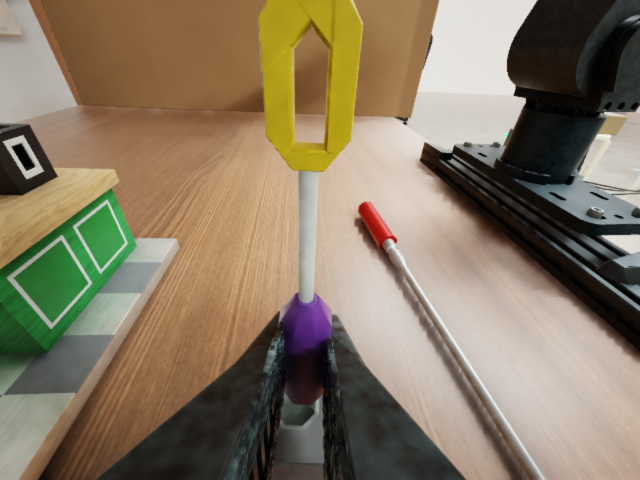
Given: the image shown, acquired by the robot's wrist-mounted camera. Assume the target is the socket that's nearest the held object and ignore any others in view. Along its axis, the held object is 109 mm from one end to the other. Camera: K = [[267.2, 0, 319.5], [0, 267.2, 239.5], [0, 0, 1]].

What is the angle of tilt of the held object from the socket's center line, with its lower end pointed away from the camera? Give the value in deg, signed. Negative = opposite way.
-1
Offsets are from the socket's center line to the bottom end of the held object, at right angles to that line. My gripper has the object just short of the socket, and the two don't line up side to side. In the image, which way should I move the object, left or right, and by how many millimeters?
Left, 3.2 mm
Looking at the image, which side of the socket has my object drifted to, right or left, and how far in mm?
Right, 3.2 mm
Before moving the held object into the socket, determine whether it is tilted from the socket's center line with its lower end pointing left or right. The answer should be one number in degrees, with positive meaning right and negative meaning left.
0
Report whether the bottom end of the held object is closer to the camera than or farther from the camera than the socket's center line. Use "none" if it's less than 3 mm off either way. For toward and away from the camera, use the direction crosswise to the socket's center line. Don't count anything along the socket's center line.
none
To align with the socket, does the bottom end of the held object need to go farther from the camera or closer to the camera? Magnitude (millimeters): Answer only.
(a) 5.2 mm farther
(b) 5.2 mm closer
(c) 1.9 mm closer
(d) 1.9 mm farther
d
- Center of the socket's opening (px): (295, 402)
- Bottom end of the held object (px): (304, 385)
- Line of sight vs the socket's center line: 23°
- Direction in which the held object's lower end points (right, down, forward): [-0.04, 0.83, 0.56]
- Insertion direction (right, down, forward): [-0.05, 0.81, 0.58]
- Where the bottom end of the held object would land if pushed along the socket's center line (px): (303, 407)
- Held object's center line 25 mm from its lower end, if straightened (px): (305, 345)
